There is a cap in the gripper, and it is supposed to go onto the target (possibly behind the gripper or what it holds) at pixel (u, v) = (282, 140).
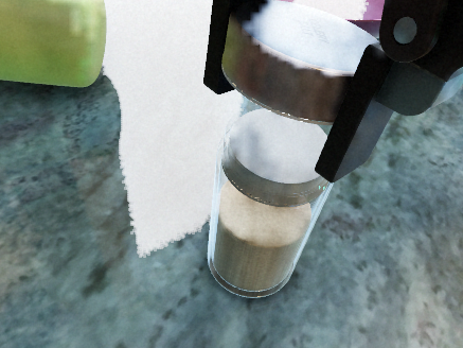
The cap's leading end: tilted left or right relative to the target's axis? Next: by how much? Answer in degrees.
Left, 2.5°
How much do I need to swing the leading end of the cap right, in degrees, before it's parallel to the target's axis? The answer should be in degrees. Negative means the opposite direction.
2.5
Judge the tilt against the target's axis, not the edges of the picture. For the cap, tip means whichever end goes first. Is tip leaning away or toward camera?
toward
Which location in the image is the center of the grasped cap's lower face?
(297, 82)
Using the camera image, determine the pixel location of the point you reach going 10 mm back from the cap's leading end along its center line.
(308, 48)
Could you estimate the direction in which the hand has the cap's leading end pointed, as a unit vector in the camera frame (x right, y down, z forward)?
[-0.23, 0.67, 0.71]
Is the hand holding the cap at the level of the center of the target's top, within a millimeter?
No
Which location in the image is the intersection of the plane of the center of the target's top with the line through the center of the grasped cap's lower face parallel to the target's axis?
(281, 141)
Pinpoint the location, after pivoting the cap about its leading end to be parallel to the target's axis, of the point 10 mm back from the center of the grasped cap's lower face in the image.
(306, 51)
